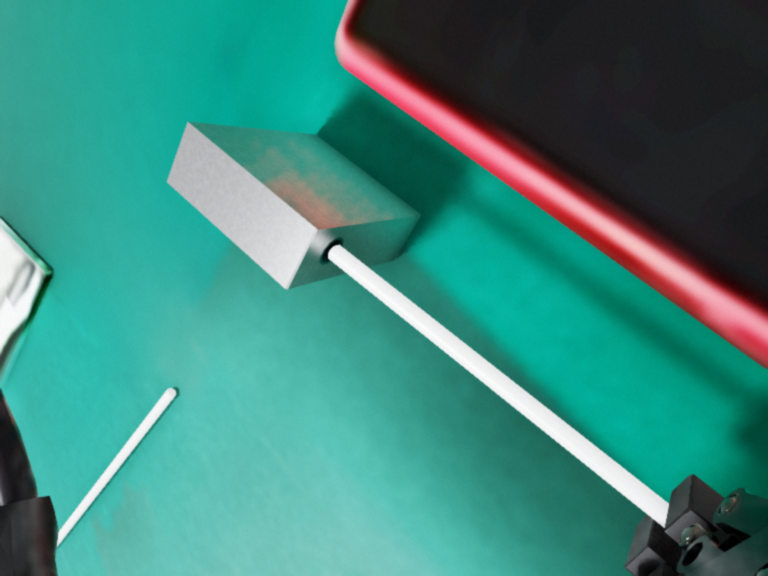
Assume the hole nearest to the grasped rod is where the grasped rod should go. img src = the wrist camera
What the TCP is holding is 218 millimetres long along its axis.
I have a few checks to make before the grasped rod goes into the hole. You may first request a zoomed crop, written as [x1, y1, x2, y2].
[300, 200, 420, 320]
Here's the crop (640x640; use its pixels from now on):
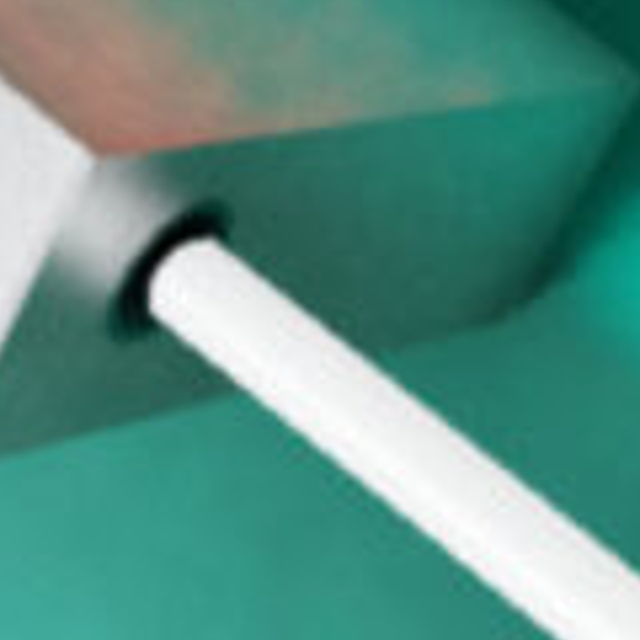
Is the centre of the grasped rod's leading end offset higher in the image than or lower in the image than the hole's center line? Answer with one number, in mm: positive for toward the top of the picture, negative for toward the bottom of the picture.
+0.2
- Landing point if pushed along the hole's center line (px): [156, 255]
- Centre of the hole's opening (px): [169, 272]
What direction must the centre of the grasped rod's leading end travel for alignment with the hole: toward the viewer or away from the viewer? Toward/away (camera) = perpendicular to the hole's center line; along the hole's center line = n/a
Away
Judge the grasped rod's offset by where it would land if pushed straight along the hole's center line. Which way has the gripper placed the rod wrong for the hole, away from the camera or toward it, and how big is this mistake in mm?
Toward the camera, 2.5 mm.
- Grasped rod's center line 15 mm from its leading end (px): [400, 450]
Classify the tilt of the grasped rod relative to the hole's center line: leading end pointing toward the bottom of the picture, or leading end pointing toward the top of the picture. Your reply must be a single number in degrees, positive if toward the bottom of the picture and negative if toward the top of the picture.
+1
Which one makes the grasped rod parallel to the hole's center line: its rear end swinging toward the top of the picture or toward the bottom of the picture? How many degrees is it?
Down, 1 deg
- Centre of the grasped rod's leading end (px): [174, 270]
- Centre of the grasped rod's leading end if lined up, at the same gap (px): [187, 287]
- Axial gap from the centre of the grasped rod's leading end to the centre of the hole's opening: 1.3 mm
